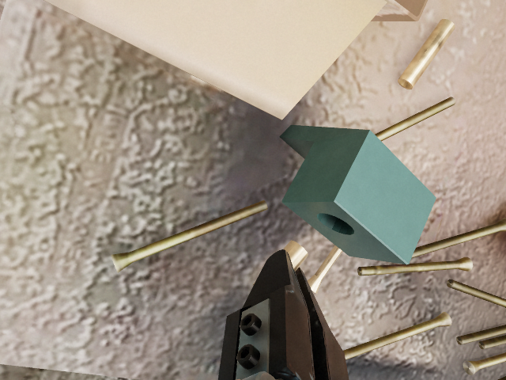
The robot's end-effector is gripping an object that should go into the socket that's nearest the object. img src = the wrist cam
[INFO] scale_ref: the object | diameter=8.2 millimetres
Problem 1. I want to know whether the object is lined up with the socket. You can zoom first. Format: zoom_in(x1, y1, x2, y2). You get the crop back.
zoom_in(270, 170, 390, 290)
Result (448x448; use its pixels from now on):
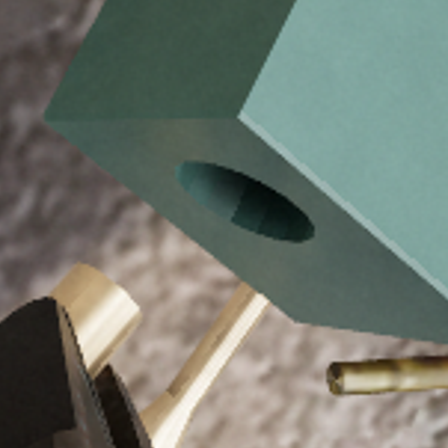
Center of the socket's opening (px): [243, 202]
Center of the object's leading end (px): [107, 292]
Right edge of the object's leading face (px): [142, 320]
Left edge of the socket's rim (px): [174, 167]
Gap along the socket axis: 11.2 mm
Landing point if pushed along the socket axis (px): [158, 194]
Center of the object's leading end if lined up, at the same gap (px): [191, 307]
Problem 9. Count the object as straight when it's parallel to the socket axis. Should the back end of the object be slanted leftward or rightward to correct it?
It should be slanted rightward.
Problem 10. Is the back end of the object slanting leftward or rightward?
It slants leftward.
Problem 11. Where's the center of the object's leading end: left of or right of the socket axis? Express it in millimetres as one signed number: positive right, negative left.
-7.5
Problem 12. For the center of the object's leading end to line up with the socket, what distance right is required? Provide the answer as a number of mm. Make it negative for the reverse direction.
7.5
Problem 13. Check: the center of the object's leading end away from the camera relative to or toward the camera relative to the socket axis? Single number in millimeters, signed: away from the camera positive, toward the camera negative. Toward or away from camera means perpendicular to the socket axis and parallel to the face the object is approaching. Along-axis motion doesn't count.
9.4
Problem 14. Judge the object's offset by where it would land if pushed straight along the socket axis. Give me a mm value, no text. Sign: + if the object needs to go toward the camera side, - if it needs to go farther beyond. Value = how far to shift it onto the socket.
9.4
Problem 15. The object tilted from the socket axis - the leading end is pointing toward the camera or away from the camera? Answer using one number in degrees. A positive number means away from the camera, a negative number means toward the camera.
2
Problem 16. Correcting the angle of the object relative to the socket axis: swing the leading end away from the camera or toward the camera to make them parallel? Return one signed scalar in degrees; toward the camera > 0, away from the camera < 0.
2
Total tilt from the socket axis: 12°
